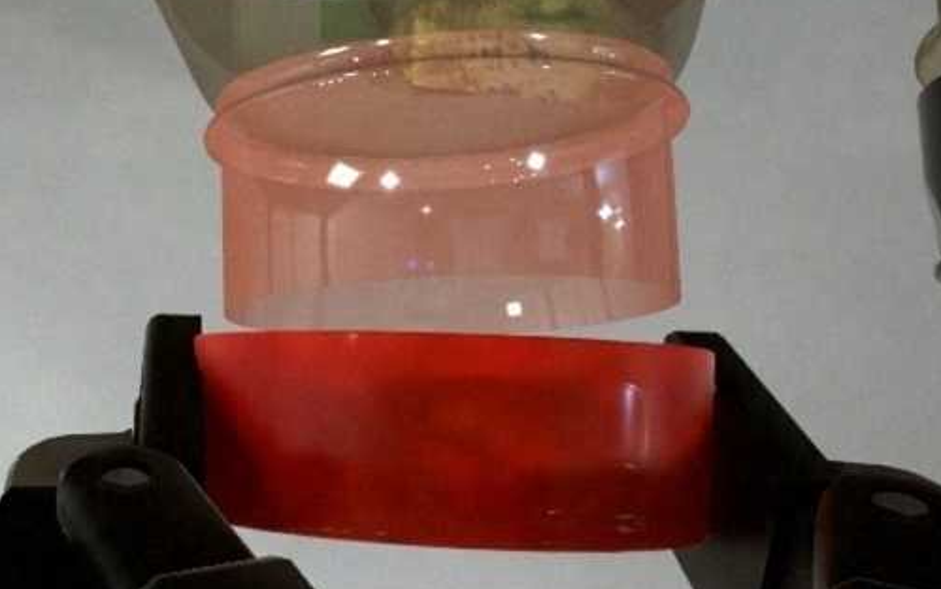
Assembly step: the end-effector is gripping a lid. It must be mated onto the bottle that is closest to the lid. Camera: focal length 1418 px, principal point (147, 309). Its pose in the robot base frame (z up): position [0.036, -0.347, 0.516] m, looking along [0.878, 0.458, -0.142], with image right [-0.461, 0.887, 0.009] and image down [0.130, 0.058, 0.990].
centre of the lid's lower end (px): (444, 344)
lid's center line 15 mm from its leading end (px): (441, 481)
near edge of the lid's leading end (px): (442, 332)
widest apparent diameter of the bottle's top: 489 px
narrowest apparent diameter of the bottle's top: 121 px
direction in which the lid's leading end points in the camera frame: [0.04, -1.00, 0.06]
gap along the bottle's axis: 21.9 mm
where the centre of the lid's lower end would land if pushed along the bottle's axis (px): (437, 150)

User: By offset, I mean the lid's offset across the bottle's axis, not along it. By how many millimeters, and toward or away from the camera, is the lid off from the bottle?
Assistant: 2.8 mm away from the camera.

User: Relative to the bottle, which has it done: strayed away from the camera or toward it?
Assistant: away

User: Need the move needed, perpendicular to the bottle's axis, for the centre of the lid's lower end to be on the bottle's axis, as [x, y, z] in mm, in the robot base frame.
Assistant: [-2.3, -1.7, 0.0]

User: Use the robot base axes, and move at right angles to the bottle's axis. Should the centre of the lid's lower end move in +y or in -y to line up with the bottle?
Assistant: -y

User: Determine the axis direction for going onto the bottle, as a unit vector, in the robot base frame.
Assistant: [0.00, 0.00, -1.00]

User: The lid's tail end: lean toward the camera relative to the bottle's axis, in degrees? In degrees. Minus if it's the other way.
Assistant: -4

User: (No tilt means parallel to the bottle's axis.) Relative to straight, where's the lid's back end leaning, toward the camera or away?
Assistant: It's leaning away from the camera.

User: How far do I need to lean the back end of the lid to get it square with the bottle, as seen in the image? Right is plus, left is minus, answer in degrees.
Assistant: 4°

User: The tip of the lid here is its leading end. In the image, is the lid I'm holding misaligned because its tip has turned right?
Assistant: Yes

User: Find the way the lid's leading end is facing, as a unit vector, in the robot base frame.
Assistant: [-0.10, 0.00, -1.00]
